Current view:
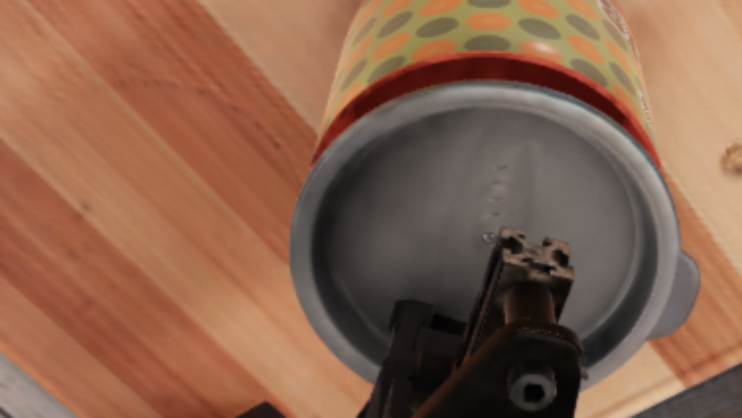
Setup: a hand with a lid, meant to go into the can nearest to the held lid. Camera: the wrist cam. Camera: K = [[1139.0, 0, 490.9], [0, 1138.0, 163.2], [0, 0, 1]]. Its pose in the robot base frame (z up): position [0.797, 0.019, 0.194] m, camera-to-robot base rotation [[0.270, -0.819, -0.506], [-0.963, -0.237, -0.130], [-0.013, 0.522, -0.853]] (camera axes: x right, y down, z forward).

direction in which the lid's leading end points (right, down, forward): [-0.01, -0.47, 0.88]
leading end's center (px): [484, 241]
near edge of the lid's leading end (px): [489, 96]
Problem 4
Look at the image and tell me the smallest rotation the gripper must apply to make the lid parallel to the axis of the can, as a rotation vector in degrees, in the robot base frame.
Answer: [-1, -4, 0]
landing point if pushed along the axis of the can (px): [485, 227]
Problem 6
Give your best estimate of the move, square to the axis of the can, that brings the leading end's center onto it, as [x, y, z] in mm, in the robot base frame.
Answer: [2.8, 0.6, 0.0]
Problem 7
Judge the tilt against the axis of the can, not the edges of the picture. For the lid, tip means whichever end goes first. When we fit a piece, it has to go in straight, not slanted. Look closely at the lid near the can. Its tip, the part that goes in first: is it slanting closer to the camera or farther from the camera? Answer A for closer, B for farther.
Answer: B
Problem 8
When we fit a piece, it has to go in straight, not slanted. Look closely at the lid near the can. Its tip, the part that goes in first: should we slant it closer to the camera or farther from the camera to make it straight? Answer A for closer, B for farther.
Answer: A
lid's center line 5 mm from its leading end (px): [485, 257]
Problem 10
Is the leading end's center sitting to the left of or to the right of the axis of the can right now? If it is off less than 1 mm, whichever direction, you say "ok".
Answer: ok
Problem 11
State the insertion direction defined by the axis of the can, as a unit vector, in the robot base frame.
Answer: [0.00, 0.00, -1.00]
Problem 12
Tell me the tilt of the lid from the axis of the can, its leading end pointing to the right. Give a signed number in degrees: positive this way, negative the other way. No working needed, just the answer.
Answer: -1
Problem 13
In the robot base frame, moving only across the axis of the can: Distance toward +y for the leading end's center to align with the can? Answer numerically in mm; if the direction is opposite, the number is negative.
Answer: 0.6
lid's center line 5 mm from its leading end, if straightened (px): [484, 258]
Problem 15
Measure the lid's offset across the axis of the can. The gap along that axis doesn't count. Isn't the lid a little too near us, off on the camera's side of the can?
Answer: No
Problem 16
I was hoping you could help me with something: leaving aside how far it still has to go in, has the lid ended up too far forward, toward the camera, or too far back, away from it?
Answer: back
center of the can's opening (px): [486, 214]
